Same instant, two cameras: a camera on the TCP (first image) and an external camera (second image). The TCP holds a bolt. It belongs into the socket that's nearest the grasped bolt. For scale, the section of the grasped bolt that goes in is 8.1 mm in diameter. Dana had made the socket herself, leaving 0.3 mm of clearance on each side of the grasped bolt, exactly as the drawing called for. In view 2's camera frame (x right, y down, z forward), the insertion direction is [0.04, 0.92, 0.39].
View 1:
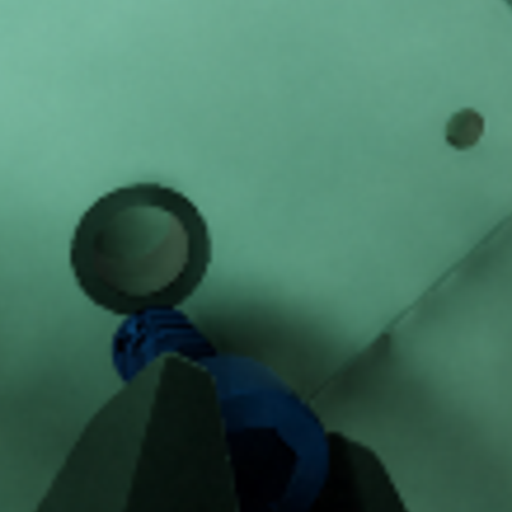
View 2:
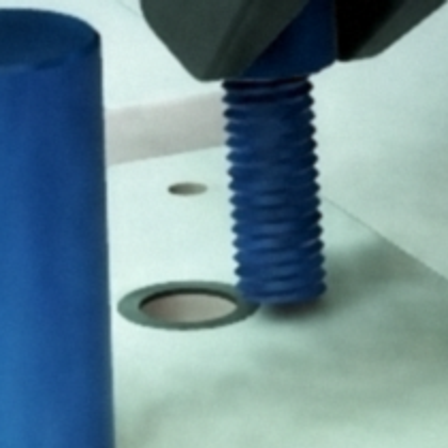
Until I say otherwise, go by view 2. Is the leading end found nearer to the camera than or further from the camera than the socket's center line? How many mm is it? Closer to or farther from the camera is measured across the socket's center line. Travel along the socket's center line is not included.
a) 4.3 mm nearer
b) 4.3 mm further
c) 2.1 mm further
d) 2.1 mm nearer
d
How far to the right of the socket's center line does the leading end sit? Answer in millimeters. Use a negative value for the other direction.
8.3
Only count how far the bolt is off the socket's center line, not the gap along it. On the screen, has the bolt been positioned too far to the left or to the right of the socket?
It has been positioned too far to the right.
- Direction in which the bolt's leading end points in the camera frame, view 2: [0.08, 0.96, 0.28]
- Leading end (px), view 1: [152, 344]
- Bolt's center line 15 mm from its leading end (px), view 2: [269, 126]
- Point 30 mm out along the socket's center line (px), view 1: [205, 398]
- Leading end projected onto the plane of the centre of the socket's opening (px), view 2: [281, 310]
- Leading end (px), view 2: [281, 291]
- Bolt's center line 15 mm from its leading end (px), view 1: [198, 404]
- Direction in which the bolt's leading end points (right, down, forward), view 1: [-0.32, -0.30, 0.90]
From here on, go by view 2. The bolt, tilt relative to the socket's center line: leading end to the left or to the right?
Right
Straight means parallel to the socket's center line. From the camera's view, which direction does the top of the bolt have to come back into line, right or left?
Right
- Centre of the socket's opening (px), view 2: [188, 304]
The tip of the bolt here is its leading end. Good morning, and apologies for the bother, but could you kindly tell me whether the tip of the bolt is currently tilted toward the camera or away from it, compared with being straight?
Toward
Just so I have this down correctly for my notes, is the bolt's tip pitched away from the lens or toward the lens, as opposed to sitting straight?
Toward
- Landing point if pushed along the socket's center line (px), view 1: [149, 337]
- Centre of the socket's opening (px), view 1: [141, 251]
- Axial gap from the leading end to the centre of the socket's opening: 1.7 mm
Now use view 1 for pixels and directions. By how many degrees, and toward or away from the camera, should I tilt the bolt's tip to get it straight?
2 degrees, toward the camera.
